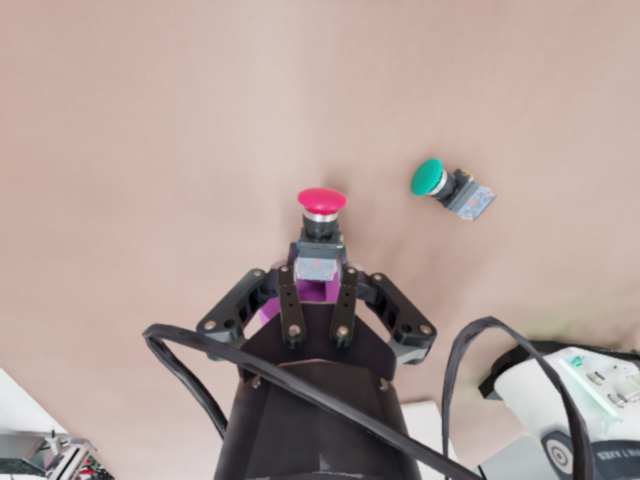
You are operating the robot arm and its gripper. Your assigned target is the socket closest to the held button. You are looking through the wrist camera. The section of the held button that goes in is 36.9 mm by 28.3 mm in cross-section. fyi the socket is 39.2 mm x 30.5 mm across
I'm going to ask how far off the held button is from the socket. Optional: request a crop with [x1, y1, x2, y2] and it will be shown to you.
[190, 150, 380, 340]
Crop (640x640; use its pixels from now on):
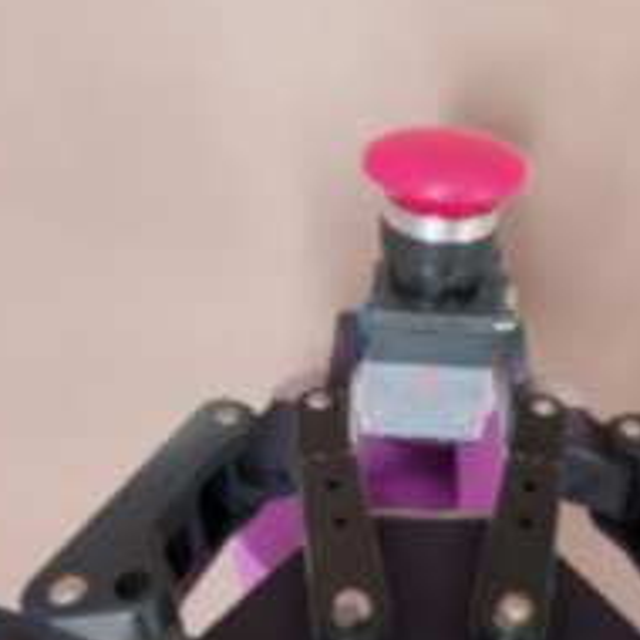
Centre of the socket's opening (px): (397, 474)
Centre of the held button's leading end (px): (419, 412)
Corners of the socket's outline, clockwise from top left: (340, 437), (456, 446), (459, 514), (330, 505)
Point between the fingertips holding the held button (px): (426, 337)
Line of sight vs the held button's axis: 51 degrees
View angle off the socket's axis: 46 degrees
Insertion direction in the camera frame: [-0.10, 0.85, 0.51]
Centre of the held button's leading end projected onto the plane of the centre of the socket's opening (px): (409, 497)
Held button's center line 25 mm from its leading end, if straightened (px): (427, 339)
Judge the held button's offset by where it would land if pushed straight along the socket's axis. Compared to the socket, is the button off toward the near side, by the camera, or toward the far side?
Toward the near side, 9.6 mm.
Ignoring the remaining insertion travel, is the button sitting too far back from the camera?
No.
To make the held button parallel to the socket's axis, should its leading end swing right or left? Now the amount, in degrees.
1 degree left
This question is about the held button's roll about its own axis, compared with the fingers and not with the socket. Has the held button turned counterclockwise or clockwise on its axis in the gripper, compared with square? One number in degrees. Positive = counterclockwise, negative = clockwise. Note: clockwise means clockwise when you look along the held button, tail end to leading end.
1
